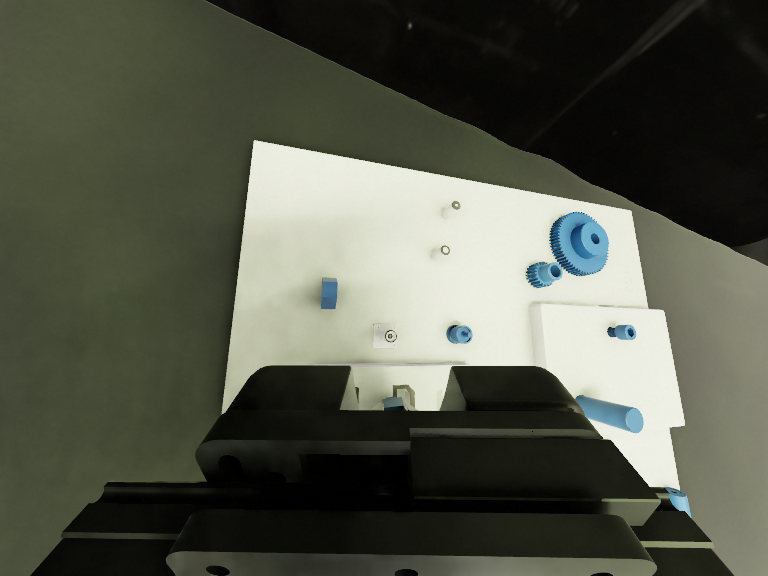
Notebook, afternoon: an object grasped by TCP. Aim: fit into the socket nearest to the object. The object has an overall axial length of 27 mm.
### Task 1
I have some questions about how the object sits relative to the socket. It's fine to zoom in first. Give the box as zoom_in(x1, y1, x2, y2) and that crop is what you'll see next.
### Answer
zoom_in(330, 380, 430, 480)
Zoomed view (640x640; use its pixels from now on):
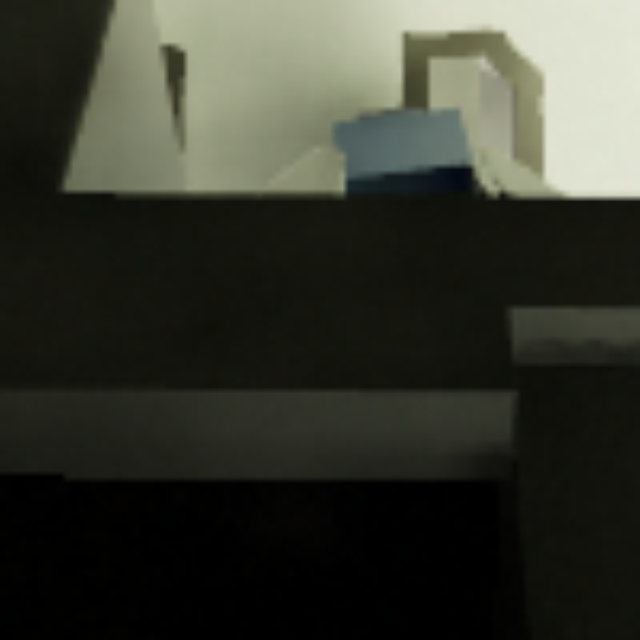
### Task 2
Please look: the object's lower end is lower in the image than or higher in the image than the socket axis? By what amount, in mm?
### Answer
Lower, 2.6 mm
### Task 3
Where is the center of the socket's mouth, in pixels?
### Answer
(472, 148)
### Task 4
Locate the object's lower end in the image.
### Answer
(405, 192)
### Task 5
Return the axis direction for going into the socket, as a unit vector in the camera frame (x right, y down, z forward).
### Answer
[-0.26, 0.17, 0.95]
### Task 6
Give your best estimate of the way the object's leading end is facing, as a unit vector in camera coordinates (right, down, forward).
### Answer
[0.00, 0.13, 0.99]
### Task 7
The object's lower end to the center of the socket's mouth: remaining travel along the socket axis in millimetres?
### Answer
4.5 mm
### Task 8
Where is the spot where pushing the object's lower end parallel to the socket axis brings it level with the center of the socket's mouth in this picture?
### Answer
(392, 180)
